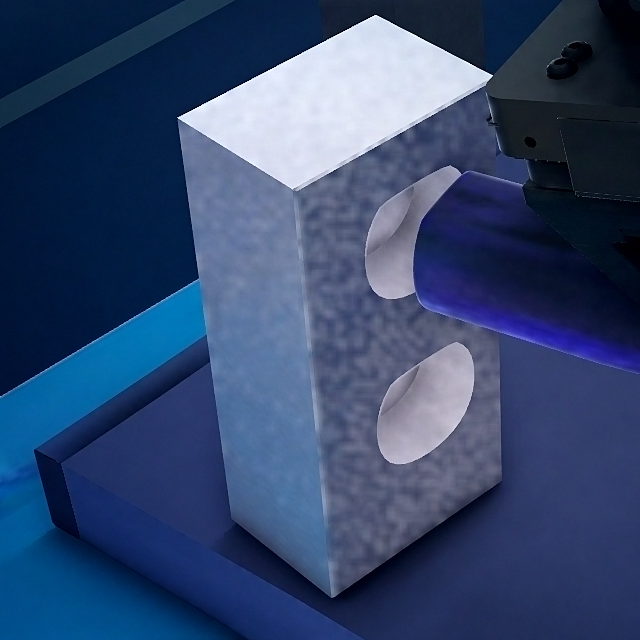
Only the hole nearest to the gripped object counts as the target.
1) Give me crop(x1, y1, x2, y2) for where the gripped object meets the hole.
crop(250, 50, 640, 440)
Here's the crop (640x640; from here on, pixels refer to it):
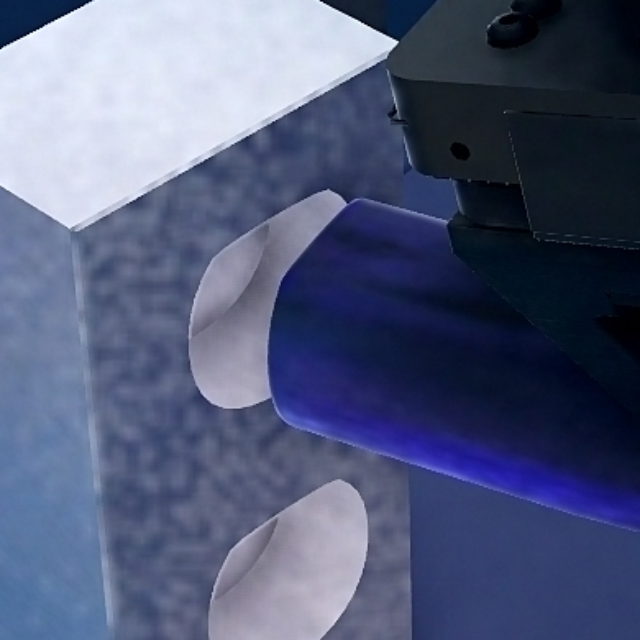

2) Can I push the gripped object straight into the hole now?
Not yet. Swing the gripped object's tail end 13° down in the image and 11° towards the camera, pivoting on its leading end. Move the gripped object 2.0 mm down in the image and 2.3 mm towards the camera. Then push it straight in.

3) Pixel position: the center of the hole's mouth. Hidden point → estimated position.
x=275, y=299

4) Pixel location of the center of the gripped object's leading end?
x=321, y=310

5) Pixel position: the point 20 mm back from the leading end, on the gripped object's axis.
x=445, y=347

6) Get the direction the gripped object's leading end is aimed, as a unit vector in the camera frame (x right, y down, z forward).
[-0.85, -0.27, 0.46]

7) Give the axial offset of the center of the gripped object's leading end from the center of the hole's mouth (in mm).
6.2

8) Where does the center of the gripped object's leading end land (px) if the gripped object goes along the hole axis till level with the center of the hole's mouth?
x=291, y=292

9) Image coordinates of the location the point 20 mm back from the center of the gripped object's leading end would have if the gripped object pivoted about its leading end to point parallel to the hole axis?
x=420, y=370
